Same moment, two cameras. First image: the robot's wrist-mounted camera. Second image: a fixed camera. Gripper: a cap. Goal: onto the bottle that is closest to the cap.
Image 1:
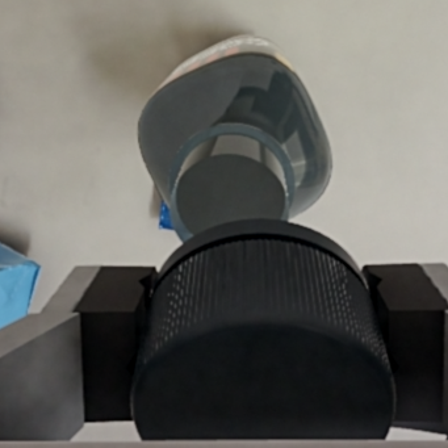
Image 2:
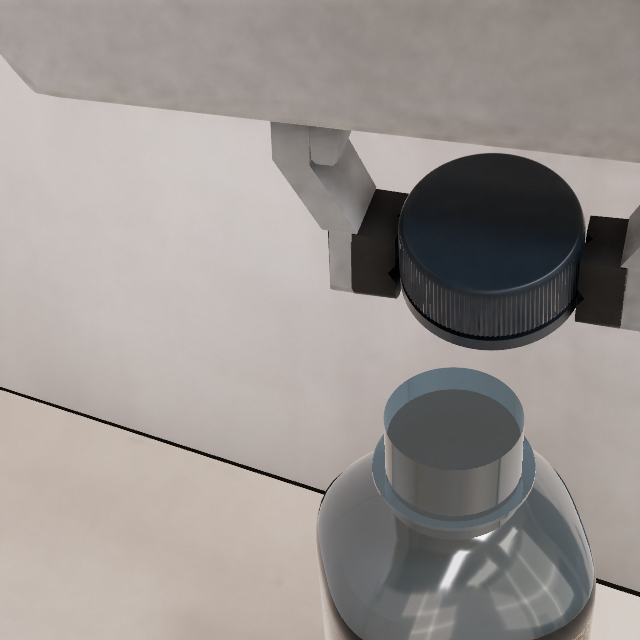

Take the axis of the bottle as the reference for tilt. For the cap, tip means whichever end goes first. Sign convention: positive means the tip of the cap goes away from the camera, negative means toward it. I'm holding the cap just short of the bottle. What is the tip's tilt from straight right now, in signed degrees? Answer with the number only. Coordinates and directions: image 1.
-10
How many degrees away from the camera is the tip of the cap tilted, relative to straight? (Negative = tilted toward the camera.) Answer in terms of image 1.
-10°
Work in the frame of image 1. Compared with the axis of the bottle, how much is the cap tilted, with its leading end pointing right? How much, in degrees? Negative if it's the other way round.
-1
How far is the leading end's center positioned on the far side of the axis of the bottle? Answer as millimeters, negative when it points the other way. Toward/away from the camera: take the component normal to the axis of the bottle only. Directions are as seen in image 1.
-4
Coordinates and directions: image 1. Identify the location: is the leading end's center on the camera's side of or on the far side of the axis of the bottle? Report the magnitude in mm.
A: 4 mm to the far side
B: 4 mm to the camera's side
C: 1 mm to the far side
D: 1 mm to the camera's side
B
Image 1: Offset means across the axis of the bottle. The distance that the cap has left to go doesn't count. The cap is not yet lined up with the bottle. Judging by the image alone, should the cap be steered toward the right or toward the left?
Toward the left
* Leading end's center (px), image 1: (259, 307)
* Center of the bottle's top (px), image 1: (229, 210)
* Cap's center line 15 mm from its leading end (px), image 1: (262, 391)
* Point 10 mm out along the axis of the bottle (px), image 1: (227, 229)
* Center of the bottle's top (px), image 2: (453, 417)
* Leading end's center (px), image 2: (491, 275)
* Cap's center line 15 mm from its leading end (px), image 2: (491, 231)
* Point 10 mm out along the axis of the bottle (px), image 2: (453, 387)
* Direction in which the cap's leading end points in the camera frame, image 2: [0.09, 0.59, 0.80]
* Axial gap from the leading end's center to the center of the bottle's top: 43 mm
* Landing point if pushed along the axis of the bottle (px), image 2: (488, 412)
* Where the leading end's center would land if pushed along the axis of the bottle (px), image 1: (257, 199)
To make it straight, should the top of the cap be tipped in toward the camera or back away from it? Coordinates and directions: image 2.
It should be tipped 10 degrees back away from the camera.
